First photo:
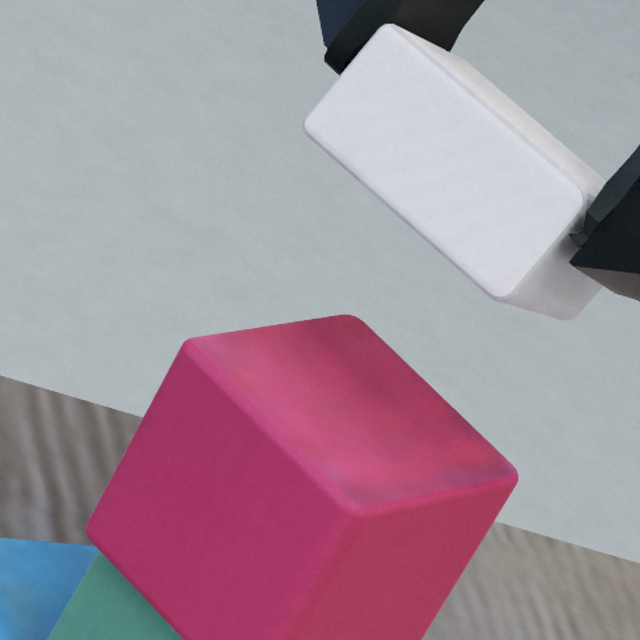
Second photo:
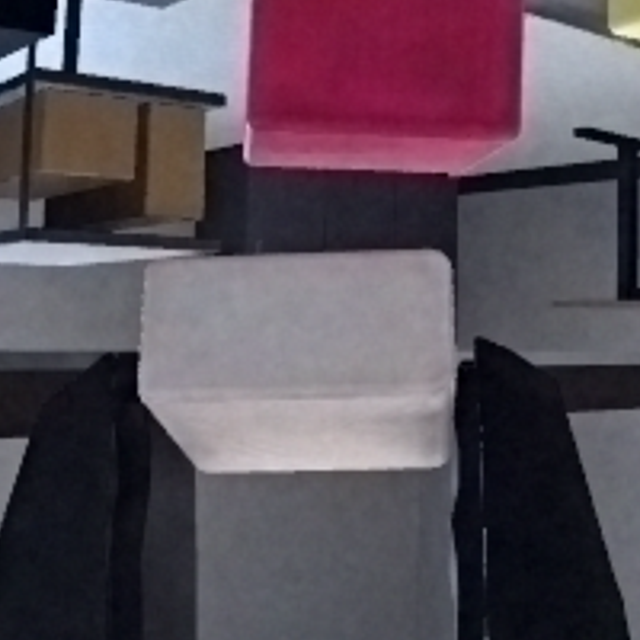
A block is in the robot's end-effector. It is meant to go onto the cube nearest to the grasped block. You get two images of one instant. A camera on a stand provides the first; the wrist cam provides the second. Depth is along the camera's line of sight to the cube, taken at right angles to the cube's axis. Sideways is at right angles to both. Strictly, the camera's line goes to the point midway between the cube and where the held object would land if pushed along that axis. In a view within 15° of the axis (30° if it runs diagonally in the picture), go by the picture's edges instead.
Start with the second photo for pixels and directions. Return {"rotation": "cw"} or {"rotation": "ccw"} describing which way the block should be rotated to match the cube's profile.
{"rotation": "cw"}
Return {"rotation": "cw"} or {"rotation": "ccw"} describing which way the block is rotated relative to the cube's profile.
{"rotation": "ccw"}
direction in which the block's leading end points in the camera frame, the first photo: [-0.61, 0.76, 0.23]
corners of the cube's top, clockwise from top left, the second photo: (246, 129), (525, 140), (467, 176), (243, 168)
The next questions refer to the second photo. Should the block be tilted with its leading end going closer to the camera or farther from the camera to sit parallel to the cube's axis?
closer
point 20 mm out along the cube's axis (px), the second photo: (367, 324)
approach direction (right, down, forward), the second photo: [0.02, -1.00, -0.01]
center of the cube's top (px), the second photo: (370, 154)
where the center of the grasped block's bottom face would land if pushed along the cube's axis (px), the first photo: (359, 354)
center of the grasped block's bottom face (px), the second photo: (309, 305)
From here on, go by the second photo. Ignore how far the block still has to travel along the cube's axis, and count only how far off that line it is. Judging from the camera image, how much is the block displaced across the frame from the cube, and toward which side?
6.6 mm toward the left
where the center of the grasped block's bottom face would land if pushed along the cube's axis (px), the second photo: (313, 142)
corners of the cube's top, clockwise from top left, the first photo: (184, 332), (358, 305), (529, 474), (359, 511)
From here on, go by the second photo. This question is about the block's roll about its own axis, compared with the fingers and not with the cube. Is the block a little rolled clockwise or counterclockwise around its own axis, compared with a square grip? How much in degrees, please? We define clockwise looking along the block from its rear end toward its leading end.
counterclockwise, 1°
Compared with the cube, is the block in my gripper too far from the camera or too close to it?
It's too close to the camera.
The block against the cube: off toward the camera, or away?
toward the camera
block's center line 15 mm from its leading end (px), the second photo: (308, 437)
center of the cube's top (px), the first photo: (358, 404)
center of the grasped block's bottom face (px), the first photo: (434, 229)
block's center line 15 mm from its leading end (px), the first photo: (522, 123)
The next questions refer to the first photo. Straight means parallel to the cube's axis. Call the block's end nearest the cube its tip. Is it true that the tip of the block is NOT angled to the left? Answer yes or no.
no
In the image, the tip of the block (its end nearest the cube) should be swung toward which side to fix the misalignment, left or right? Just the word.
right
